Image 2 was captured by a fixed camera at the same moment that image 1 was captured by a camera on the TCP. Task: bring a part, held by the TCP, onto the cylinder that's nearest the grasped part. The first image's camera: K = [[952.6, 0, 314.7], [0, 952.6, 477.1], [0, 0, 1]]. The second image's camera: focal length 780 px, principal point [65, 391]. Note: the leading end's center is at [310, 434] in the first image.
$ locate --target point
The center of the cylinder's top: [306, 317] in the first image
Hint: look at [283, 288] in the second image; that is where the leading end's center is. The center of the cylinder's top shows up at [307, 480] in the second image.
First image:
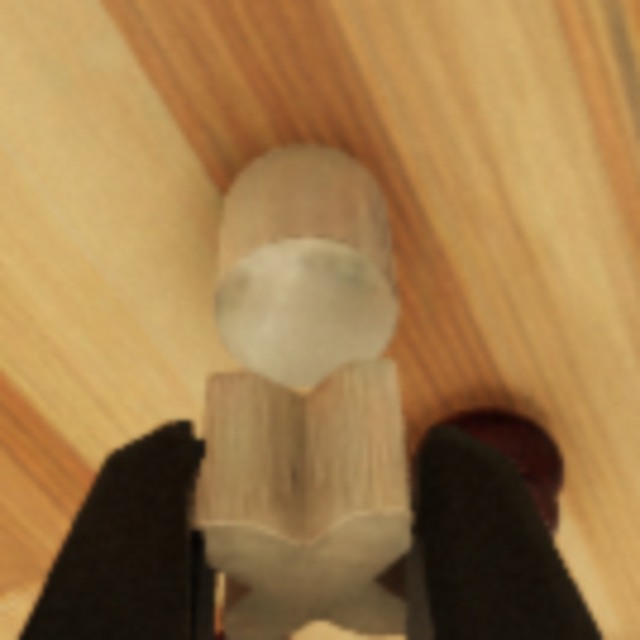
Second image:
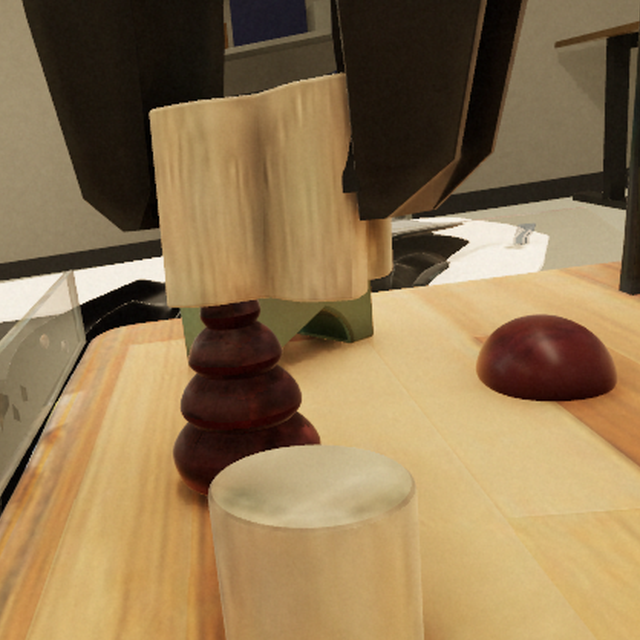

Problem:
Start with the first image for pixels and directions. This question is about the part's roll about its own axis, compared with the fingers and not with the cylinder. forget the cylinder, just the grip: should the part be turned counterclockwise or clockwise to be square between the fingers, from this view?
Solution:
clockwise

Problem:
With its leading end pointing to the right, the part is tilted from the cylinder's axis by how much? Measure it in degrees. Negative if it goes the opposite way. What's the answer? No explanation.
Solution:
0

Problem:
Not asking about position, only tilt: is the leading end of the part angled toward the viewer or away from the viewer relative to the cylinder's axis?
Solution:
toward

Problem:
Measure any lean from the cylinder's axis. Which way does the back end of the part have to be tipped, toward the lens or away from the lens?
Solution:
Toward the lens

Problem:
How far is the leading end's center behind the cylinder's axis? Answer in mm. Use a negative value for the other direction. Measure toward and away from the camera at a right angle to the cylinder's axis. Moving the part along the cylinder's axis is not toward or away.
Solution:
-1.6
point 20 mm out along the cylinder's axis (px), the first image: [307, 400]
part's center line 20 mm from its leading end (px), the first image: [311, 555]
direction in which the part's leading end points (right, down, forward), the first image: [-0.01, -0.75, 0.66]
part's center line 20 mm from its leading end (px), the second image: [274, 133]
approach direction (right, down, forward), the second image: [0.17, 0.94, 0.29]
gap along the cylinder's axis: 28.9 mm
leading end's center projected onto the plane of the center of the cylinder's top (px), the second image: [301, 485]
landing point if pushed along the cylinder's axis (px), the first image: [308, 309]
